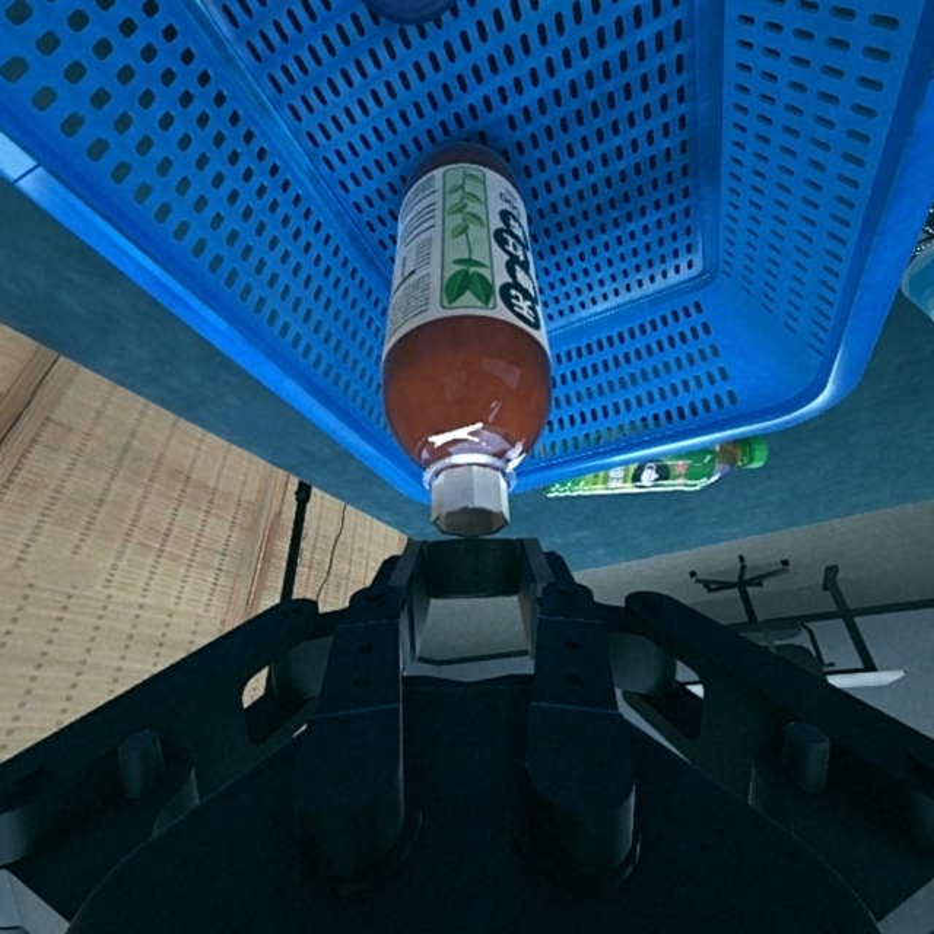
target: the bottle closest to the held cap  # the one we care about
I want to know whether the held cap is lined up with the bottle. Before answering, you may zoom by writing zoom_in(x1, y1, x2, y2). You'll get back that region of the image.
zoom_in(380, 470, 530, 620)
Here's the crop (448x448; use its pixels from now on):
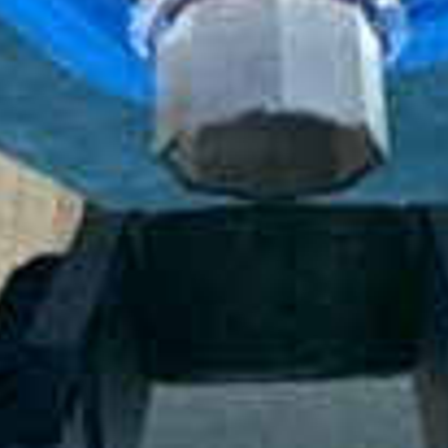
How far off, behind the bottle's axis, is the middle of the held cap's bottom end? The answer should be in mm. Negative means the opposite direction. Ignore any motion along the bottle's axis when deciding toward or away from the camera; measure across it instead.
3.3
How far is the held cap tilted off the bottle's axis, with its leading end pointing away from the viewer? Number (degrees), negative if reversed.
-17.2
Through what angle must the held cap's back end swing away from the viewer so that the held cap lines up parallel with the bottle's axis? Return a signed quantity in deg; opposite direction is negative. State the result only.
-17.2
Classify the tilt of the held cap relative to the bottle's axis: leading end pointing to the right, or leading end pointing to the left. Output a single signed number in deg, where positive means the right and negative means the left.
-0.4
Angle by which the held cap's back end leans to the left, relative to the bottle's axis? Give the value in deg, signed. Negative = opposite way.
-0.4
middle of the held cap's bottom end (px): (274, 215)
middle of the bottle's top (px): (272, 158)
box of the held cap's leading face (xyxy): [132, 200, 415, 227]
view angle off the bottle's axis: 65.4°
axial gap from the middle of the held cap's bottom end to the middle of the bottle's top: 5.3 mm
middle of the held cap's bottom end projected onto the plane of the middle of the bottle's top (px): (273, 170)
